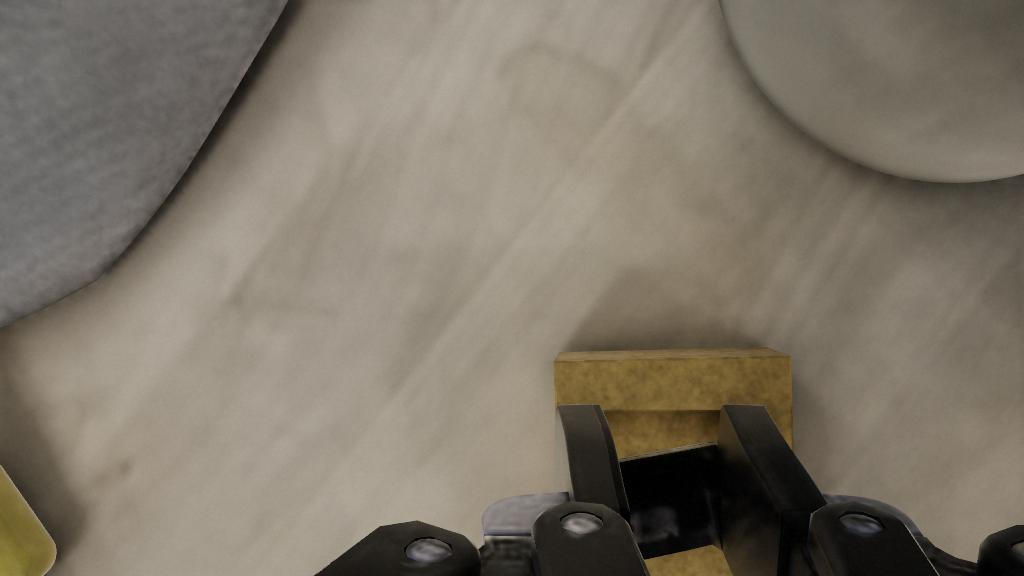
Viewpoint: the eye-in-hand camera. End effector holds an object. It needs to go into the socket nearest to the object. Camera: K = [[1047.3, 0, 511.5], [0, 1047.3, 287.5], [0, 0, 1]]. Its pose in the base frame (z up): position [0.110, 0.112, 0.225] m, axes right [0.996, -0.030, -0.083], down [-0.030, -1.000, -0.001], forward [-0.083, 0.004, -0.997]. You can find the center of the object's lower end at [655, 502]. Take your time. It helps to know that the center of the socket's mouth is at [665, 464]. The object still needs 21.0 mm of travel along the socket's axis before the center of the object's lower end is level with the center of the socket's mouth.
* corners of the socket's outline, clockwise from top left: [591, 410], [735, 407], [739, 519], [594, 521]
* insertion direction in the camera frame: [0.08, 0.00, 1.00]
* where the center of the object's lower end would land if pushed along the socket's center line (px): [649, 479]
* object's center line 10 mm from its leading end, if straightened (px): [658, 515]
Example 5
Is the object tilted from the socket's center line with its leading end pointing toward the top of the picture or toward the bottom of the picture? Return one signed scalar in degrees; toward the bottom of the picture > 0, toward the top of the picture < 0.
1
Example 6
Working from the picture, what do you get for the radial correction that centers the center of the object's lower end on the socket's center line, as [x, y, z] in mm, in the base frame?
[3.0, 2.8, 0.0]
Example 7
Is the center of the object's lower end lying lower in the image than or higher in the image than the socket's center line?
lower
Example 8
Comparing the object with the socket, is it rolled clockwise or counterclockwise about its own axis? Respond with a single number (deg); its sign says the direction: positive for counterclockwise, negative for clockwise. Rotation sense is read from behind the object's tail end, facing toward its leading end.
10
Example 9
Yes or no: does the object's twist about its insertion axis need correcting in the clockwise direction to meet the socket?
Yes
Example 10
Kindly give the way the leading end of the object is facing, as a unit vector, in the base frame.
[-0.13, -0.02, -0.99]
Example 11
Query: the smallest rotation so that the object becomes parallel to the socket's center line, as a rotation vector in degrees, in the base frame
[1, -7, 0]
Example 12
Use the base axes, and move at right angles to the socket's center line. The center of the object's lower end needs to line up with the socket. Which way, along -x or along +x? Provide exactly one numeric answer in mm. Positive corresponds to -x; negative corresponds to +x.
-3.0
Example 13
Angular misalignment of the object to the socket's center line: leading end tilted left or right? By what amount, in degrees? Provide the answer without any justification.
7 degrees left
